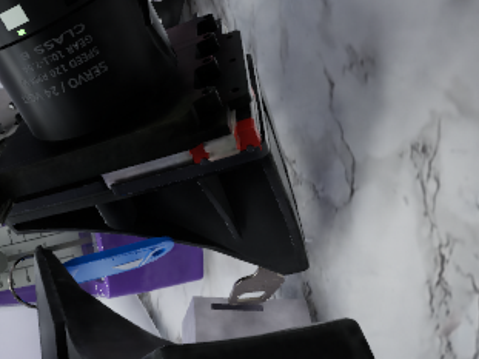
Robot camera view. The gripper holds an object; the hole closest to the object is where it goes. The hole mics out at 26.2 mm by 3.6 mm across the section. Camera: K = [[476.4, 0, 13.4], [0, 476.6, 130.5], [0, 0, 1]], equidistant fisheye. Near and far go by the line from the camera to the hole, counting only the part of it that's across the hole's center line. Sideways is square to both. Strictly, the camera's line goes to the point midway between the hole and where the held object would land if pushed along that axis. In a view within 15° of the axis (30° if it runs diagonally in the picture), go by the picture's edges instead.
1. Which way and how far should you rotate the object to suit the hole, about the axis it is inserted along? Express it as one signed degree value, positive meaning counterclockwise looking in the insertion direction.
-11°

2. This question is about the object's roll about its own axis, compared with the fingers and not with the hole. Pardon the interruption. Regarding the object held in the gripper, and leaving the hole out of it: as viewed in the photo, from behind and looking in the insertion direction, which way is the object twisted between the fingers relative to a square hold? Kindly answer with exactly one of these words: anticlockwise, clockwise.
anticlockwise

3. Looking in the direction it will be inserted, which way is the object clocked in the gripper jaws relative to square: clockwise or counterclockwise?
Counterclockwise

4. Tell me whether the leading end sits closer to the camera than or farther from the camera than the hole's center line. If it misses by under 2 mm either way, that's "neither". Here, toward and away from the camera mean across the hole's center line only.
Farther

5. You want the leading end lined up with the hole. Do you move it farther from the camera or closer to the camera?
Closer

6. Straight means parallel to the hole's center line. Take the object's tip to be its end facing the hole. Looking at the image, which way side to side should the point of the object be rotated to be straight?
Right
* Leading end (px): [246, 302]
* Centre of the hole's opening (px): [237, 307]
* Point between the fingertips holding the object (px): [275, 265]
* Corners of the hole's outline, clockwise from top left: [211, 303], [262, 305], [263, 311], [211, 309]
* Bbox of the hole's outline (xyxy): [211, 303, 263, 311]
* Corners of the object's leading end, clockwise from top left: [226, 302], [264, 299], [265, 302], [227, 306]
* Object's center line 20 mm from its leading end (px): [263, 276]
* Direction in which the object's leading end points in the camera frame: [-0.05, 0.81, 0.59]
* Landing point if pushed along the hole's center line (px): [244, 305]
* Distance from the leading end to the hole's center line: 3.9 mm
